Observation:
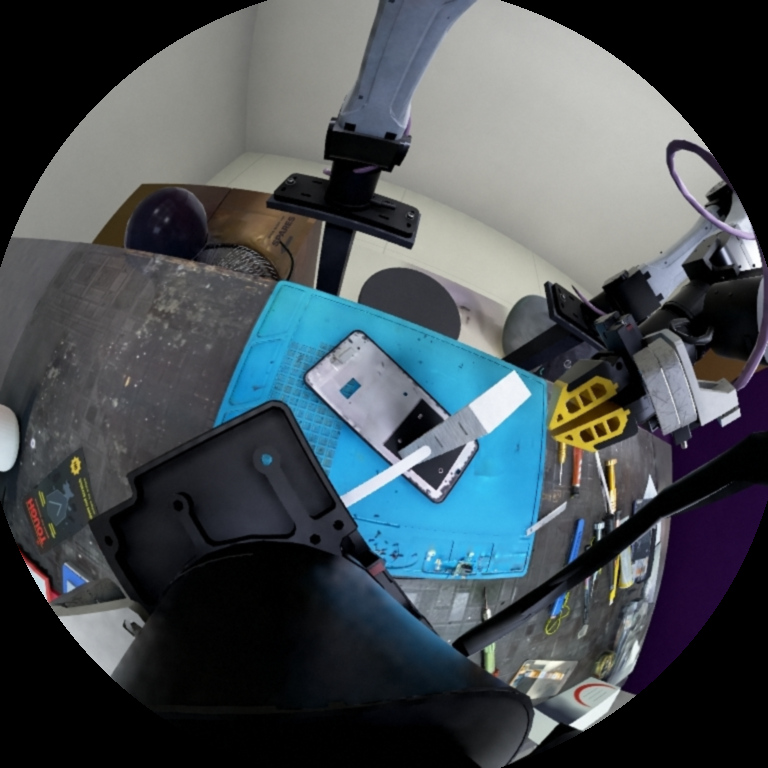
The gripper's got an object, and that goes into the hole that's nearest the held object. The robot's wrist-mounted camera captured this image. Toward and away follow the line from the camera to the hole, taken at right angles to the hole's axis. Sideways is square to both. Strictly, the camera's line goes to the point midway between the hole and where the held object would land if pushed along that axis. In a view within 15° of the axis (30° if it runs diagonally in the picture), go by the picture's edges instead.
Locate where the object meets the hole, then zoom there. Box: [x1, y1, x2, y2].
[380, 400, 480, 500]
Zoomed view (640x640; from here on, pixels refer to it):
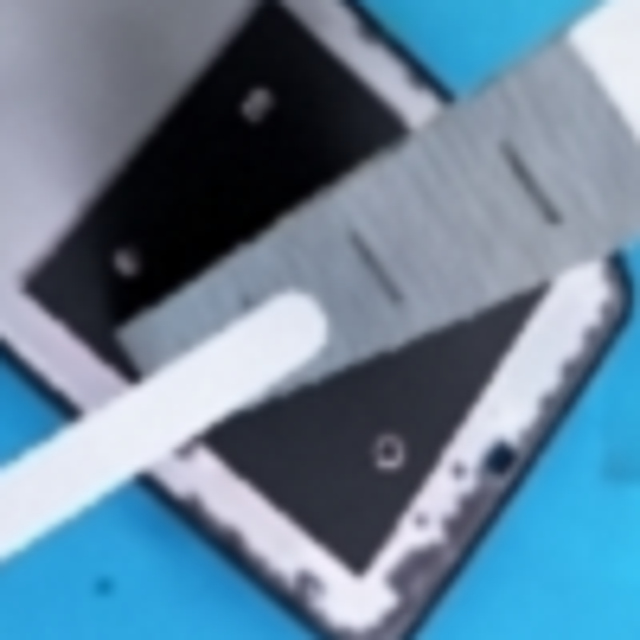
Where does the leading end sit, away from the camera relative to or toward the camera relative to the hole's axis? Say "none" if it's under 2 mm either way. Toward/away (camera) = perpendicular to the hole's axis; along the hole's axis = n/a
Away
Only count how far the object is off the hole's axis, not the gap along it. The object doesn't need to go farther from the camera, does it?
No, it doesn't.
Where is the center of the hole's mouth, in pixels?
(374, 266)
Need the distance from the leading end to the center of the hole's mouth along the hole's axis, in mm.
6
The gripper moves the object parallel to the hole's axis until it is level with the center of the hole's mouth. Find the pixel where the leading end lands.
(362, 277)
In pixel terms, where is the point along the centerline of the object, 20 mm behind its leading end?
(146, 422)
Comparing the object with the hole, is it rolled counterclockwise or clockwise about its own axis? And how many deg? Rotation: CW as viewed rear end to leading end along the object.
Can't tell exactly from this view: probably between 38° clockwise and 3° counterclockwise. A closer look or another angle would help.
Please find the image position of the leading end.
(319, 309)
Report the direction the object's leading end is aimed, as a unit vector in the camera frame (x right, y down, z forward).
[0.83, -0.44, 0.34]
